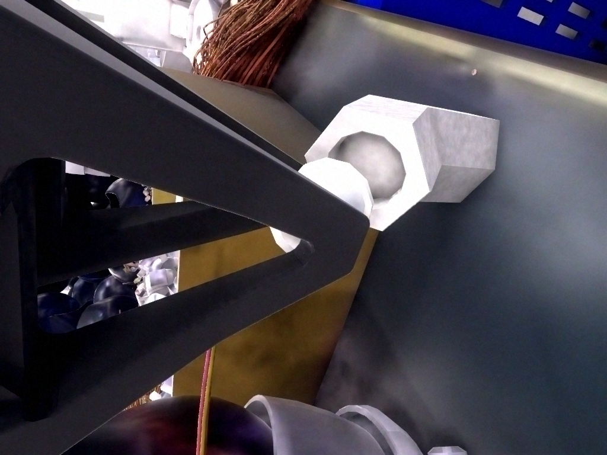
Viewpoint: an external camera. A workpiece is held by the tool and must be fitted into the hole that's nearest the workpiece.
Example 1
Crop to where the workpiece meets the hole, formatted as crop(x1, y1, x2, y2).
crop(260, 30, 480, 250)
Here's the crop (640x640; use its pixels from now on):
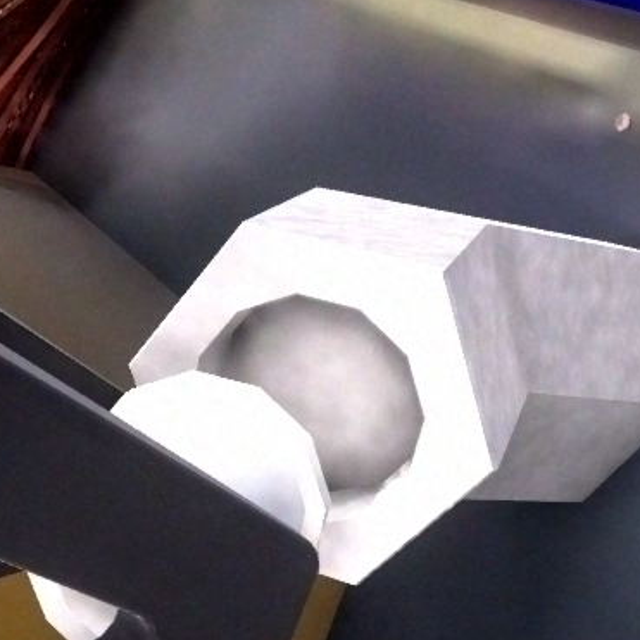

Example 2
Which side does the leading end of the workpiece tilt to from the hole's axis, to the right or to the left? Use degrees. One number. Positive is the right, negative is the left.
-4

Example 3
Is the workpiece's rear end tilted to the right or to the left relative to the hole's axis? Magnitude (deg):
4° right

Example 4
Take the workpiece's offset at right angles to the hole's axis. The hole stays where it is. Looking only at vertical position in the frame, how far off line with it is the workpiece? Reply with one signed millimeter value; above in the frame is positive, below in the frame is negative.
-3.2 mm

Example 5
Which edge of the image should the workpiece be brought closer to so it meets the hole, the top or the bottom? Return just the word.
top

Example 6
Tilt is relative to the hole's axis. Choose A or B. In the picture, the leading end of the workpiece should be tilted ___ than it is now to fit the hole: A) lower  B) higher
B

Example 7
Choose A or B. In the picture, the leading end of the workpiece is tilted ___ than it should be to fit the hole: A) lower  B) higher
A

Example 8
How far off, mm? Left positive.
4.2 mm

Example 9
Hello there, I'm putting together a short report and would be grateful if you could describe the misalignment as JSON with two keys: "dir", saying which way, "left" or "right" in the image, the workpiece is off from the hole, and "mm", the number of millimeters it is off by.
{"dir": "left", "mm": 4.2}
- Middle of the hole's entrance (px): [301, 415]
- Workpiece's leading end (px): [203, 497]
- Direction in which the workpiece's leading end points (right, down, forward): [0.36, -0.40, 0.84]

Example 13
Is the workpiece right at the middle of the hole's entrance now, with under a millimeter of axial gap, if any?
No
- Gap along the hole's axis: 17.0 mm
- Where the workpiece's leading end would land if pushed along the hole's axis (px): [260, 438]
